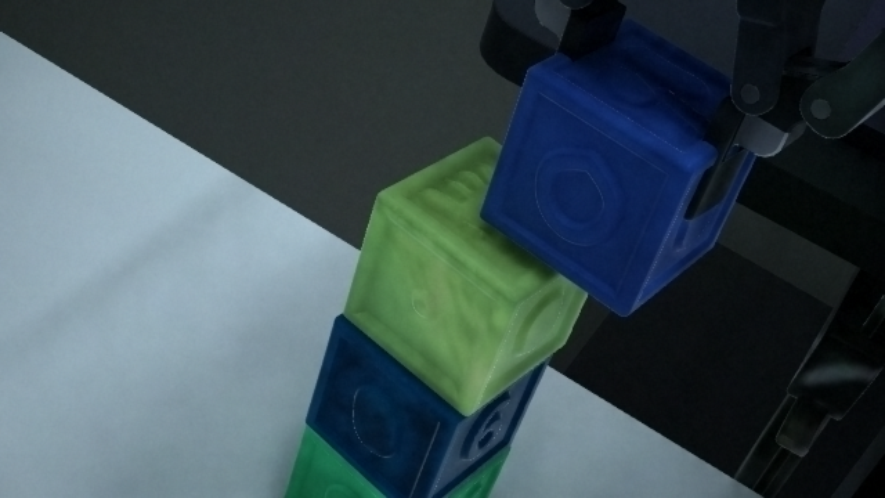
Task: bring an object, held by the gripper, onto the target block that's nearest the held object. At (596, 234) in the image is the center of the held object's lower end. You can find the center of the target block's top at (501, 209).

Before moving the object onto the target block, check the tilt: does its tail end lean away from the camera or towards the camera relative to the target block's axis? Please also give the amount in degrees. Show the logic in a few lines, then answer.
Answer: If it were straight, the object would be seen about 53° from end-on
It's seen about 55° from end-on
Its tail end leans 55 - 53 = 2° away from the camera, so its lower end points towards the camera
So: Away, 2°
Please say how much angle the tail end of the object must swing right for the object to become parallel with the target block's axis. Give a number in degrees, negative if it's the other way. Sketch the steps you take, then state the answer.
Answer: Lower end at (596, 234)
50 mm back along its center line: (652, 96)
If it were straight, that would be at (656, 102)
The difference has a component of 5.1 px left
At about 3.64 px/mm, that's 5.1 / 3.64 = 1.4 mm
Its tail end leans asin(1.4 / 50) = 2° that way, so its lower end points right
So: 2
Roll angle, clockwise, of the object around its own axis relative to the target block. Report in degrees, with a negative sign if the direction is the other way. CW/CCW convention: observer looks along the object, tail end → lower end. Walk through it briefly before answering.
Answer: Across its lower end, its midline runs from (526, 186) to (670, 284)
Matched to the target block, that would run from (527, 186) to (670, 284)
So it's rolled about 1° counterclockwise
So: -1
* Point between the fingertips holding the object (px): (623, 166)
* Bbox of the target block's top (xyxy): [377, 131, 619, 299]
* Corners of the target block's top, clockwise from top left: (377, 190), (487, 131), (619, 227), (516, 299)
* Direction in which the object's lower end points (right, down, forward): [-0.24, 0.75, 0.61]
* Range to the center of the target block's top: 40.8 cm
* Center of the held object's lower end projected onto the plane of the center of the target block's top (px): (593, 242)
